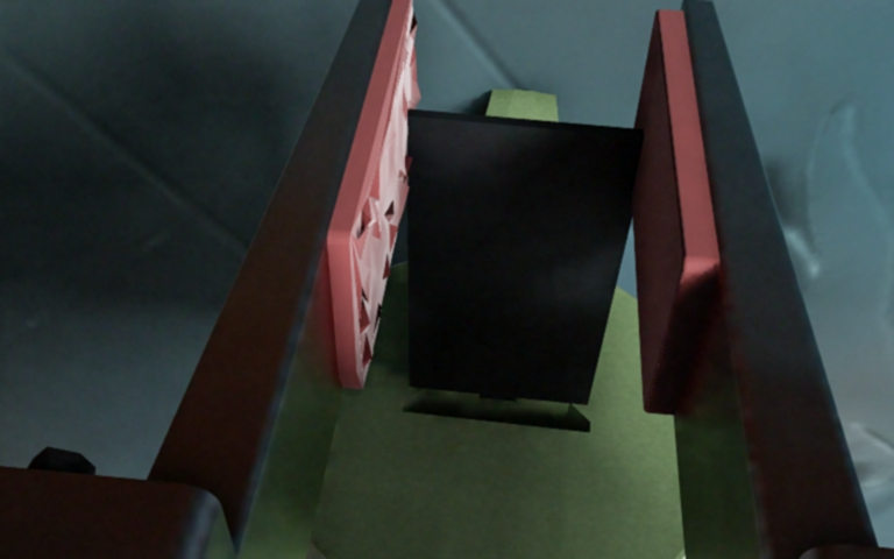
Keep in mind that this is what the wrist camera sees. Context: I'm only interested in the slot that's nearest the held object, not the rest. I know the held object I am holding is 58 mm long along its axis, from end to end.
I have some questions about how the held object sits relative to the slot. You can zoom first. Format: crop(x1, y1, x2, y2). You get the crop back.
crop(260, 20, 790, 550)
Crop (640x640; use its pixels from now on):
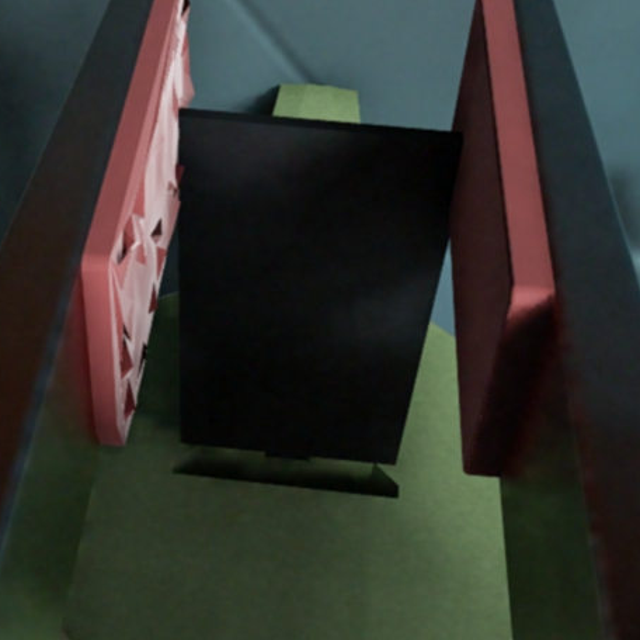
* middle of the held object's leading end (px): (287, 453)
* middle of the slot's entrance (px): (285, 468)
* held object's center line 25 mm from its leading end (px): (300, 333)
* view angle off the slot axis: 36°
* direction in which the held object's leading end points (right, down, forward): [-0.02, 0.67, 0.74]
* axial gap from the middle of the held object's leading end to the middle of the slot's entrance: 0.01 cm
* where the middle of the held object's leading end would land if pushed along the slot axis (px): (287, 454)
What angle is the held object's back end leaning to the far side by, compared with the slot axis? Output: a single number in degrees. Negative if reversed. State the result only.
-1
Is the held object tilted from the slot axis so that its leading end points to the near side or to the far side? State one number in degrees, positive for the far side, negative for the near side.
1
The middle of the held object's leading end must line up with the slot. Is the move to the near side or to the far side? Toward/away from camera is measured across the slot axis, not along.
near side
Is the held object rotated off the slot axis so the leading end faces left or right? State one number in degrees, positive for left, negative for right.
-1
